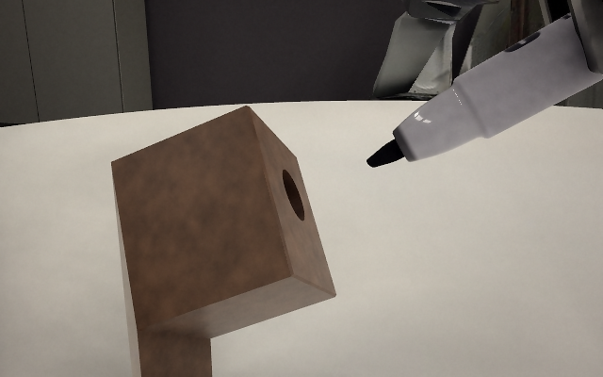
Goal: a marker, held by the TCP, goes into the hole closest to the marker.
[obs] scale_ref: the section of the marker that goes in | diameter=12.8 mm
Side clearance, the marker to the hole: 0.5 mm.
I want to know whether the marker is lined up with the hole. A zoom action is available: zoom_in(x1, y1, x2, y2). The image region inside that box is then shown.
zoom_in(230, 0, 570, 340)
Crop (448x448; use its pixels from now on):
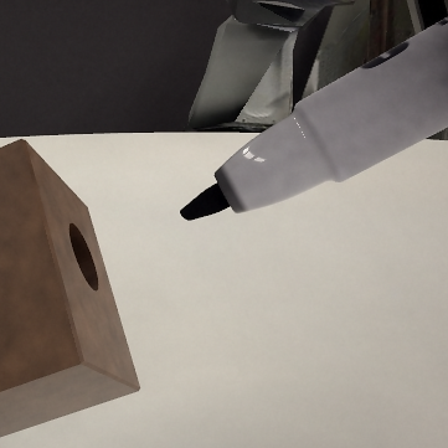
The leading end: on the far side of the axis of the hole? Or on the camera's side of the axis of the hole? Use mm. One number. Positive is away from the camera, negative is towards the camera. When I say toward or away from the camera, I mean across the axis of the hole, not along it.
-0.1
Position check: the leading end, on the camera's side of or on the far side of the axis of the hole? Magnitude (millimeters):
Camera's side, 0.1 mm
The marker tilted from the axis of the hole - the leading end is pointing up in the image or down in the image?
Down
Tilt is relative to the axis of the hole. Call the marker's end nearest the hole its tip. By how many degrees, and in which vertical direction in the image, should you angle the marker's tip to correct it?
8° up
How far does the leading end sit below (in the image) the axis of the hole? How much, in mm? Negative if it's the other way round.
-0.5
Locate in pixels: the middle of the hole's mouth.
x=84, y=256
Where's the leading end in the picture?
x=183, y=216
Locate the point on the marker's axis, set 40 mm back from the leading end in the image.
x=385, y=106
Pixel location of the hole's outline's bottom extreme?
x=96, y=290
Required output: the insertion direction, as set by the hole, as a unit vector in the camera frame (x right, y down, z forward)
[-0.92, 0.35, 0.20]
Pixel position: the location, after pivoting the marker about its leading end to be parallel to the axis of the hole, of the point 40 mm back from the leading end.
x=397, y=135
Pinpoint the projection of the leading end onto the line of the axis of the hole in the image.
x=184, y=219
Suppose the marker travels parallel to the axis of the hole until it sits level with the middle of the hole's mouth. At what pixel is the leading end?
x=83, y=254
